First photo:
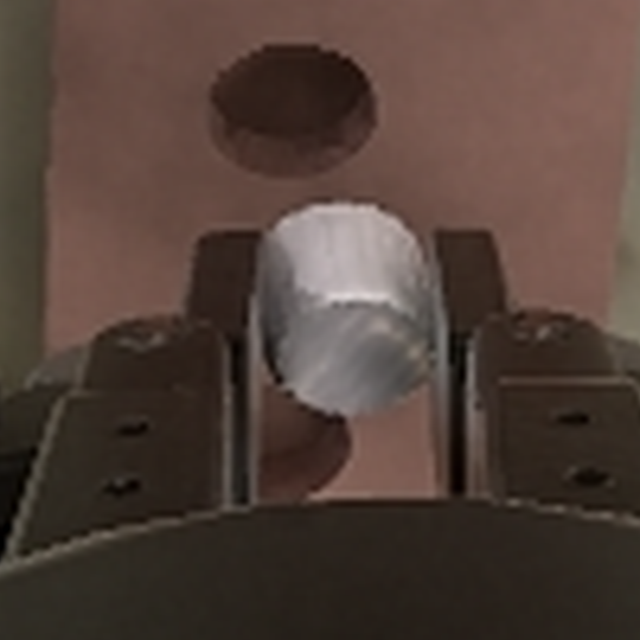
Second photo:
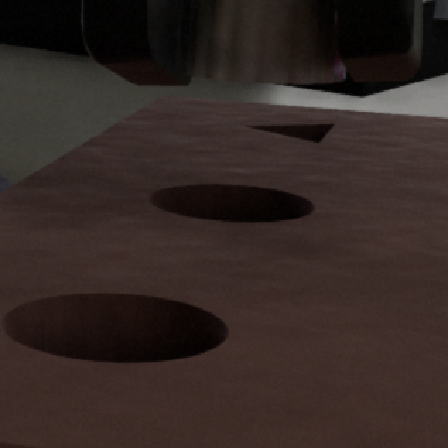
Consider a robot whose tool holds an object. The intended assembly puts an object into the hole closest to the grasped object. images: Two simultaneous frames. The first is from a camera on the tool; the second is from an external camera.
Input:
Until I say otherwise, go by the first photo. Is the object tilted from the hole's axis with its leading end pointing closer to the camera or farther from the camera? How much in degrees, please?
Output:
Farther, 2 deg

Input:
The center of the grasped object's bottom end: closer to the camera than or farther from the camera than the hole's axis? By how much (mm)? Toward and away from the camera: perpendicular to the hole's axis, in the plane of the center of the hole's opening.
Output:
Farther, 10.4 mm
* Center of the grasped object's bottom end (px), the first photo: [337, 269]
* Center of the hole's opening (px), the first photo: [290, 112]
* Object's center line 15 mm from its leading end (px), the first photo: [350, 350]
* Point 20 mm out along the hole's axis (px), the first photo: [301, 204]
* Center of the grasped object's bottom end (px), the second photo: [258, 74]
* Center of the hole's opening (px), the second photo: [231, 202]
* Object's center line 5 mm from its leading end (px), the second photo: [261, 26]
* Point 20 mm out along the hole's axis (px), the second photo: [237, 32]
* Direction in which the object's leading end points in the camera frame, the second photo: [-0.04, 0.93, 0.37]
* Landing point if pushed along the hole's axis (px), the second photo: [252, 226]
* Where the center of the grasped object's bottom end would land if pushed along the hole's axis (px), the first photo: [325, 186]

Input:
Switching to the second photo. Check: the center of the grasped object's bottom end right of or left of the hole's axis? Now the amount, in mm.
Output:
Right, 2.5 mm

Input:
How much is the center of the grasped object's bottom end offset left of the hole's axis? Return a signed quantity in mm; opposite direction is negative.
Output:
-2.5

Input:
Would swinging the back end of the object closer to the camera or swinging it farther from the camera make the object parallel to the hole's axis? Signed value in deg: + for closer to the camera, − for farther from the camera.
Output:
+2

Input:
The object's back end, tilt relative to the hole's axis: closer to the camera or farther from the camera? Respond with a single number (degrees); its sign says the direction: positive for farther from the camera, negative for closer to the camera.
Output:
+2
